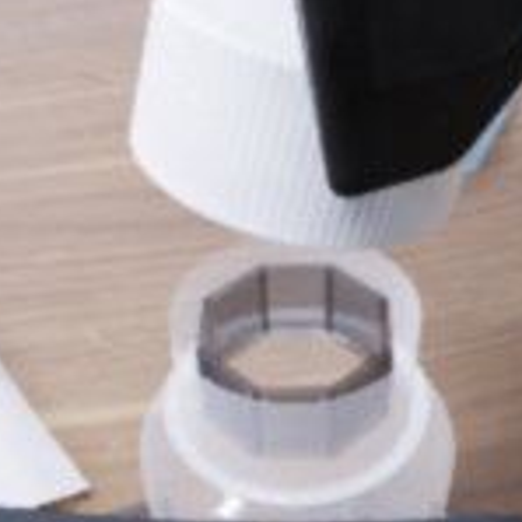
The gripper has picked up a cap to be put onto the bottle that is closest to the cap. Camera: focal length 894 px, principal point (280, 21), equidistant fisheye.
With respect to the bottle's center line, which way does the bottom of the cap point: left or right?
left

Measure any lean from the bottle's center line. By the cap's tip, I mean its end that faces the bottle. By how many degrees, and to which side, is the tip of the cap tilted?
13.0° to the left

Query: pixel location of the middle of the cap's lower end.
(294, 158)

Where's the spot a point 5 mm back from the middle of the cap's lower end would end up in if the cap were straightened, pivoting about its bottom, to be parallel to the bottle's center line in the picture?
(293, 120)

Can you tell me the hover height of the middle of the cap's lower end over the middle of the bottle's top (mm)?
25.4 mm

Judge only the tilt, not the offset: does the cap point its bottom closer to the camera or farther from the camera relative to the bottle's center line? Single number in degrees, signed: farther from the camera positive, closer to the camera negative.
-6.1

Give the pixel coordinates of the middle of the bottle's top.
(295, 323)

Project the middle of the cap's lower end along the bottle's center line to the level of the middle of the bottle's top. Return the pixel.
(296, 324)

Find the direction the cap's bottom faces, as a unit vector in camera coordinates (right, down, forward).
[-0.21, 0.93, 0.30]
